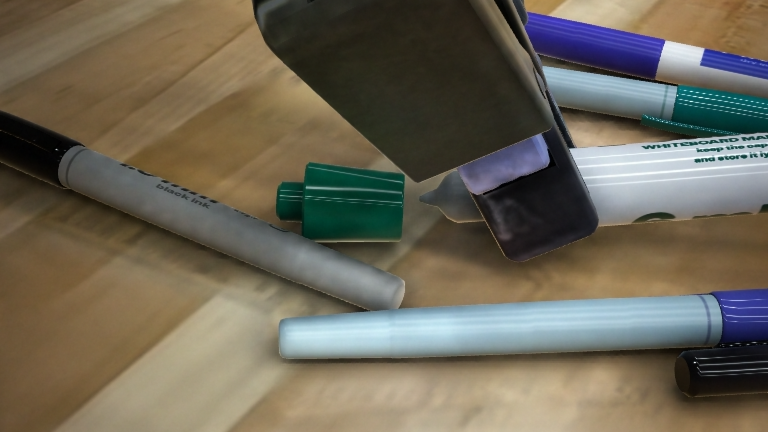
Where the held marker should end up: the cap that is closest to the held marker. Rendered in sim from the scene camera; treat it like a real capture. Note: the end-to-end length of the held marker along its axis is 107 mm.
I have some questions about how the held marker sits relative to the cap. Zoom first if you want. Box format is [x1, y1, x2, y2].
[370, 120, 500, 250]
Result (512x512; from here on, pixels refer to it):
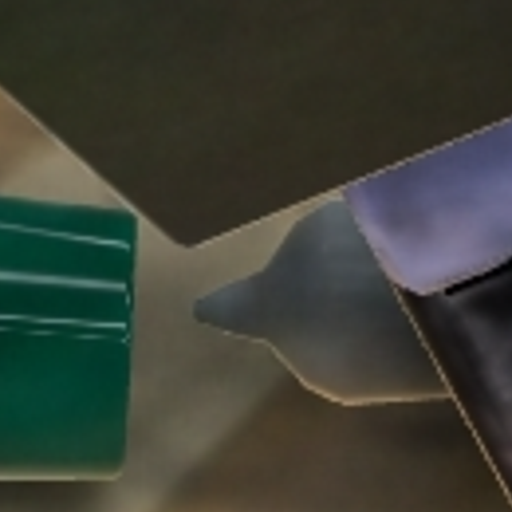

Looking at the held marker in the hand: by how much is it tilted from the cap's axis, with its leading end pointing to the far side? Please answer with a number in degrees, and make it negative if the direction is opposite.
4

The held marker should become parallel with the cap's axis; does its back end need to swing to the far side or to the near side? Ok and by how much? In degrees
far side, 4°

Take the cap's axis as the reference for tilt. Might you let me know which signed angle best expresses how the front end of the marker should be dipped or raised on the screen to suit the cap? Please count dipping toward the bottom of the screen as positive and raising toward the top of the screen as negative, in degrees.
-7°

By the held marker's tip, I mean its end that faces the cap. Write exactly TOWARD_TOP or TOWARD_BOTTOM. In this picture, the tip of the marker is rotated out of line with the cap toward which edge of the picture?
TOWARD_BOTTOM

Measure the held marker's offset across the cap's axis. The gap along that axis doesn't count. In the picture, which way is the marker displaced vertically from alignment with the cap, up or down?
Up

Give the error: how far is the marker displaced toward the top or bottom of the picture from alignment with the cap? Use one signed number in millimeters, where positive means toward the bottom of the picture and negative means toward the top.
-2.1 mm
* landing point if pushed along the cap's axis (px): [130, 308]
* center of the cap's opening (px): [128, 344]
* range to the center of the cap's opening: 22.2 cm
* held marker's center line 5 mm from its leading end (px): [281, 305]
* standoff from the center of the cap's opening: 3.7 mm
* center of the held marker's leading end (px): [194, 311]
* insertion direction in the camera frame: [-1.00, -0.05, 0.00]
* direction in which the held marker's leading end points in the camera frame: [-0.99, 0.08, 0.08]
